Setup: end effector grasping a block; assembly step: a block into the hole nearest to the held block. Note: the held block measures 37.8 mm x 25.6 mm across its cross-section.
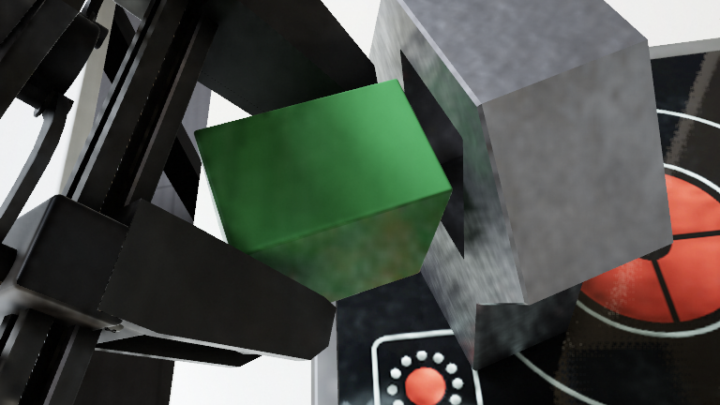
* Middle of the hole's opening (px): (433, 160)
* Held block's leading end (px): (409, 183)
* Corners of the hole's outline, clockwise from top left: (399, 47), (462, 138), (464, 260), (413, 175)
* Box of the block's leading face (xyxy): [377, 76, 454, 273]
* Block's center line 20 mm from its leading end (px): (317, 211)
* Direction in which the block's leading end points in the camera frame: [0.93, -0.28, 0.23]
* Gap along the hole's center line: 6 mm
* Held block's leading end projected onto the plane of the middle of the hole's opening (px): (435, 173)

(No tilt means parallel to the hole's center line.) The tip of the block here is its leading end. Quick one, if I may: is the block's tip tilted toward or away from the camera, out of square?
Away

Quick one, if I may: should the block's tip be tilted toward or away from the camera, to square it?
Toward

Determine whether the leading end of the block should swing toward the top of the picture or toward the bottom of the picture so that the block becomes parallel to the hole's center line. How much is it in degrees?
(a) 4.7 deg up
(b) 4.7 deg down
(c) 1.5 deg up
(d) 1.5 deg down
a

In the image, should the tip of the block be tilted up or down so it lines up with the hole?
up

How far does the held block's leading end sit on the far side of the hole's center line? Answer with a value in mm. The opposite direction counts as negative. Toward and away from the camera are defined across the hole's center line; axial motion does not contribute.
+3

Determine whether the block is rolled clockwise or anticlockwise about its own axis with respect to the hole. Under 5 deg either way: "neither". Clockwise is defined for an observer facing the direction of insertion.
Clockwise

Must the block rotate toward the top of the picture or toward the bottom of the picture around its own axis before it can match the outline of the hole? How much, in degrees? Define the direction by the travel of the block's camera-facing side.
12.3 deg up
